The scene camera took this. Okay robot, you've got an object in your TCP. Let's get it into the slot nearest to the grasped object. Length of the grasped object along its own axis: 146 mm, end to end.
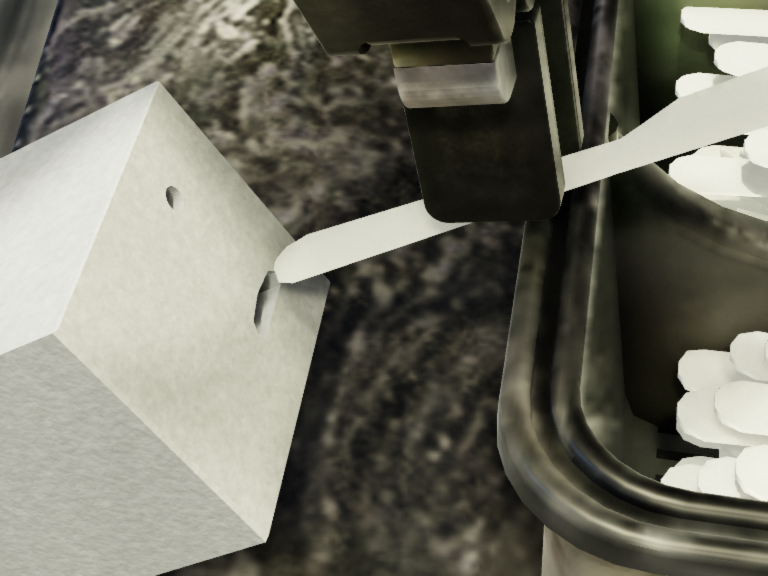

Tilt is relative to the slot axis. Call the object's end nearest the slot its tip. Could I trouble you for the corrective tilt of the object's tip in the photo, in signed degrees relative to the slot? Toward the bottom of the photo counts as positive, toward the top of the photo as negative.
+3°
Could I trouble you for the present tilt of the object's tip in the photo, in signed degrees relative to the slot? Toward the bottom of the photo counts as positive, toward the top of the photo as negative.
-3°
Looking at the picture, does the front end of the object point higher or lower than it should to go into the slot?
higher
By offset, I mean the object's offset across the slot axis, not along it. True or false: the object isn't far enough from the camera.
False
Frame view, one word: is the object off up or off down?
up
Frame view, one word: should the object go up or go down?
down
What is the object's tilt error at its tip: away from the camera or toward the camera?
The tip is off by 2° toward the camera.
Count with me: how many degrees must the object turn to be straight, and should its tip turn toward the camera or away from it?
2 degrees, away from the camera.
